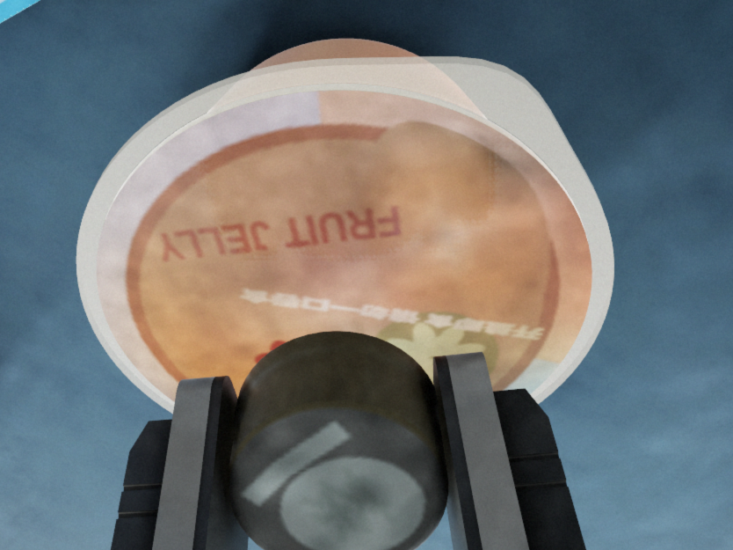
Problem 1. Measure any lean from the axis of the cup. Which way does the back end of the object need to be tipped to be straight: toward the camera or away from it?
The back end needs to be tipped away from the camera.
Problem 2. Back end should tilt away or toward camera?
away
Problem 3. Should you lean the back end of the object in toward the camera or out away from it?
away
